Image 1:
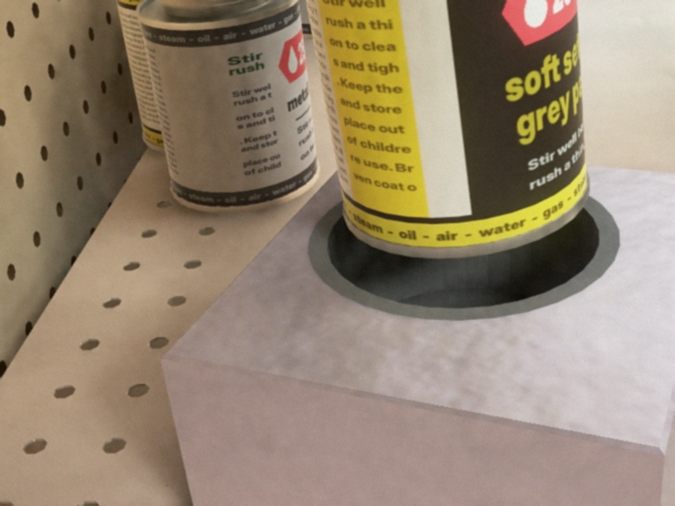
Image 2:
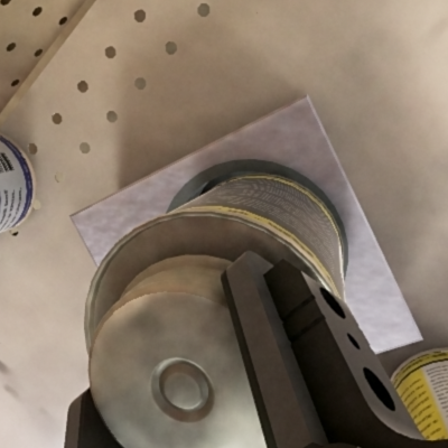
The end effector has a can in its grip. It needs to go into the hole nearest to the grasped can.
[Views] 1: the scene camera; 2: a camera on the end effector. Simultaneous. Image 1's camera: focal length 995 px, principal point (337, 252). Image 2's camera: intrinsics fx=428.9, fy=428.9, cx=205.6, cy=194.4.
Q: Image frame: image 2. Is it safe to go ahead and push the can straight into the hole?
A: No. Tilt the can's tail end 4° to the right and 2° away from the viewer, pivoting on its leading end. Shift the can 4.1 mm to the left and 5.0 mm away from the viewer. Then push it straight in.
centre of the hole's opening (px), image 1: (460, 234)
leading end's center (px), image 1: (464, 196)
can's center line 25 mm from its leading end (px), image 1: (453, 109)
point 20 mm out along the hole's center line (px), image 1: (458, 166)
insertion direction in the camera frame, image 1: [0.10, 0.86, 0.49]
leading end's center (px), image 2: (260, 252)
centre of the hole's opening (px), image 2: (249, 252)
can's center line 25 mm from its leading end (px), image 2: (249, 271)
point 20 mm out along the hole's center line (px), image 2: (242, 270)
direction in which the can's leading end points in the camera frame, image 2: [0.28, -0.15, 0.95]
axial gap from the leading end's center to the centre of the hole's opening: 8.3 mm
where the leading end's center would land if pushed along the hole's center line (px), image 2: (262, 245)
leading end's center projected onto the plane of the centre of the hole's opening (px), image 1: (465, 223)
